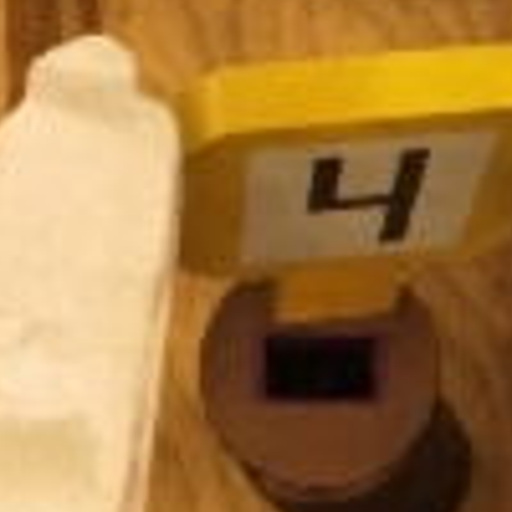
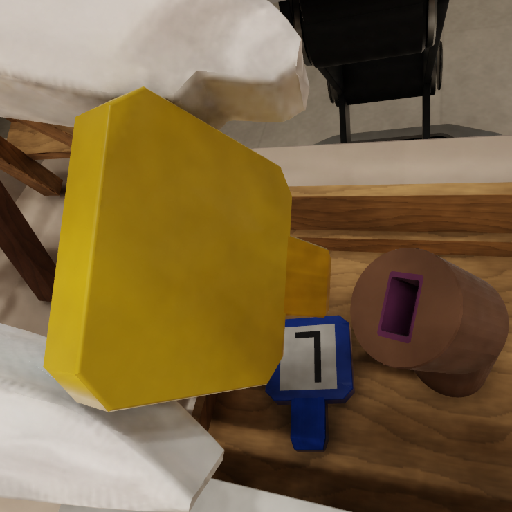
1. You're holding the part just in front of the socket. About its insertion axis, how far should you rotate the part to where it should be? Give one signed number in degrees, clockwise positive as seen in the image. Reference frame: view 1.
+9°
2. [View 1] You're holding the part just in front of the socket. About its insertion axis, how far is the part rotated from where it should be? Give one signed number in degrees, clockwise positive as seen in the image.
-9°
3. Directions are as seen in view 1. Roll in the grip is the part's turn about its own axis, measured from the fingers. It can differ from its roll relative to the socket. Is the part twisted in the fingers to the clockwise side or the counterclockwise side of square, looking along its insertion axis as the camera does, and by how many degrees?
the counterclockwise side, 10 degrees
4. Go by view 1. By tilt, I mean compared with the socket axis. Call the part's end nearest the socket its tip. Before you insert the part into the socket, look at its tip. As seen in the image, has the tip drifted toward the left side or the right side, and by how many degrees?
The left side, 4 degrees
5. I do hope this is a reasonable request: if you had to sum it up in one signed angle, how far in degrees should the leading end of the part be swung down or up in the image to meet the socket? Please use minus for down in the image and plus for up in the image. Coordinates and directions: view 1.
+12°
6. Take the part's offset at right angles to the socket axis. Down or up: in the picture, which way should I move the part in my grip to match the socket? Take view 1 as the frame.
down
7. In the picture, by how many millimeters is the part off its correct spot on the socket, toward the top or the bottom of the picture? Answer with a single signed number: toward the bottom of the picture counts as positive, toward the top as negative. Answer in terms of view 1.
-2.0 mm
